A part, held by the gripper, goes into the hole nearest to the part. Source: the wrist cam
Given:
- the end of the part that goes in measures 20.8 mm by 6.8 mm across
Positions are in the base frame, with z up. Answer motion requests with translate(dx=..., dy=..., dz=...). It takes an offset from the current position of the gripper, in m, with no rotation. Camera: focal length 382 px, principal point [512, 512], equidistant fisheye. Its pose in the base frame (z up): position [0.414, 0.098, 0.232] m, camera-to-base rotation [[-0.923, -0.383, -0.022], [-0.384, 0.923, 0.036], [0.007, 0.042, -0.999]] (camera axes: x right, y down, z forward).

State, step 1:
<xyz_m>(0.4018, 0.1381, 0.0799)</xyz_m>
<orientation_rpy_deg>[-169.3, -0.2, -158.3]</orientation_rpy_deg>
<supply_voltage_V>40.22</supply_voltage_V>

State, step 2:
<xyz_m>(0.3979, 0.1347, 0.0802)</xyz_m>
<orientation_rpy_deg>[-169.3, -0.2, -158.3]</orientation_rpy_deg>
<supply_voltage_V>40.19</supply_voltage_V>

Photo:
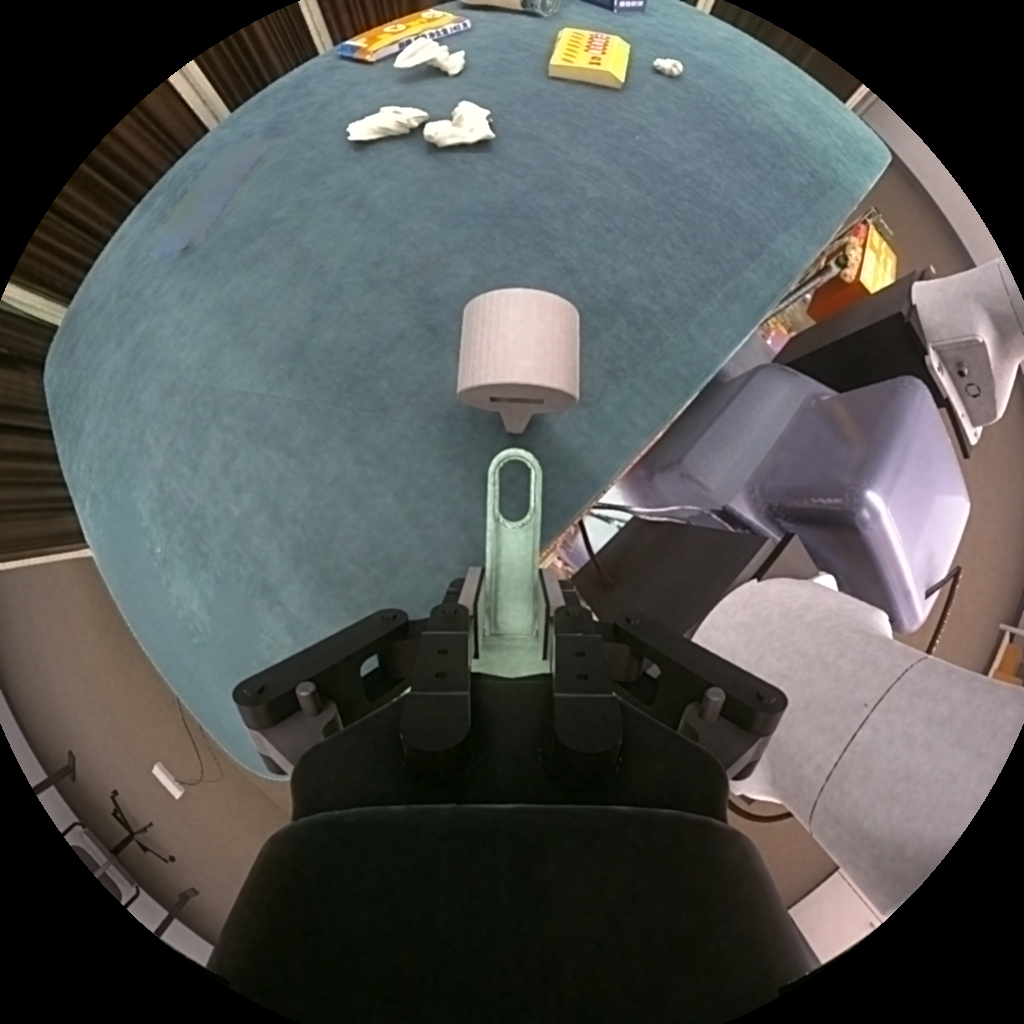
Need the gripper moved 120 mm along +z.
translate(dx=0.0000, dy=0.0000, dz=0.1200)
